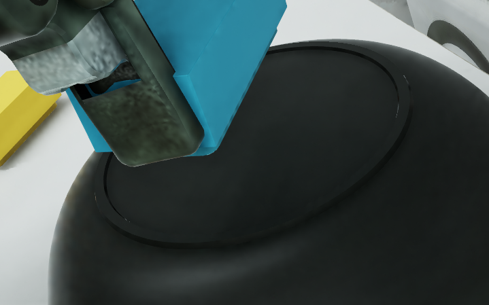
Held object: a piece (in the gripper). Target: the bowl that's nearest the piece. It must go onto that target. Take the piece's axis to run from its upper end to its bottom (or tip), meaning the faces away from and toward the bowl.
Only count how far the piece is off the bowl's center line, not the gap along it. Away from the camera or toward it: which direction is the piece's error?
Toward the camera.

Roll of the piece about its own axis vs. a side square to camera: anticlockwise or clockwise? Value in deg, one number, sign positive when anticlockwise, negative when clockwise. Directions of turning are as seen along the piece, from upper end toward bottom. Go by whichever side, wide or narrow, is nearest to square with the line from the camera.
-30

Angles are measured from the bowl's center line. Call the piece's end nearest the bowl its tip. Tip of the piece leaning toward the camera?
No

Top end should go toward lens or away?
away
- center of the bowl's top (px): (246, 130)
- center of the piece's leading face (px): (205, 88)
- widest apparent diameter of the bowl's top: 350 px
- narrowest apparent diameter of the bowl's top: 184 px
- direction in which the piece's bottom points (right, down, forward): [0.29, 0.79, 0.55]

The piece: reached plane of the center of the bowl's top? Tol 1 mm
no
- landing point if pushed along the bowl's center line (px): (232, 154)
